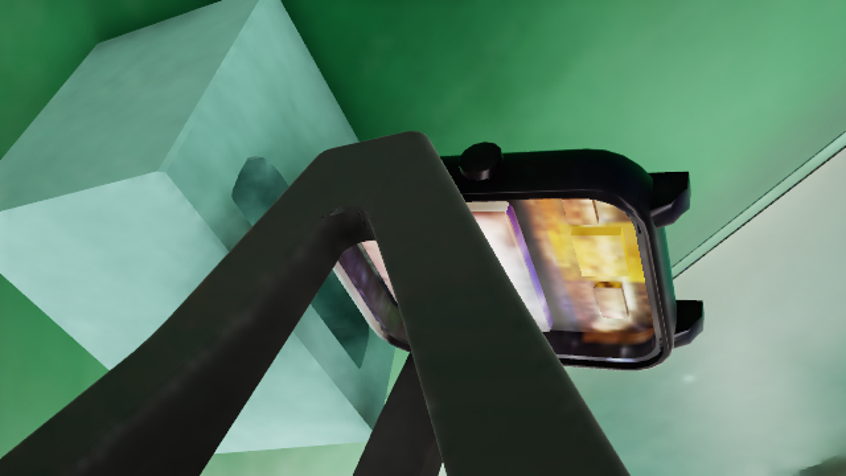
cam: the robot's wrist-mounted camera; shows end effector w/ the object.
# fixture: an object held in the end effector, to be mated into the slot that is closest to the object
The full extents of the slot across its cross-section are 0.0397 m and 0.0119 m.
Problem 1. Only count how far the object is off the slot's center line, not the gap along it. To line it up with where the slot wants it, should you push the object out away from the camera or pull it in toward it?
Pull in

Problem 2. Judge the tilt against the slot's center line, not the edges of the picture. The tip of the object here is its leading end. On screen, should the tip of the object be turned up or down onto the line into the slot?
down

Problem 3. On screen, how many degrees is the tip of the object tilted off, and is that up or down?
9.3°, up

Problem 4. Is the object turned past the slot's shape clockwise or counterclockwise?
counterclockwise

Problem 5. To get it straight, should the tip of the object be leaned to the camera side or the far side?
Lean it 4.8° to the camera side.

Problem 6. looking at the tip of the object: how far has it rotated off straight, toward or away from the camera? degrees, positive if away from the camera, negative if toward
+4.8°
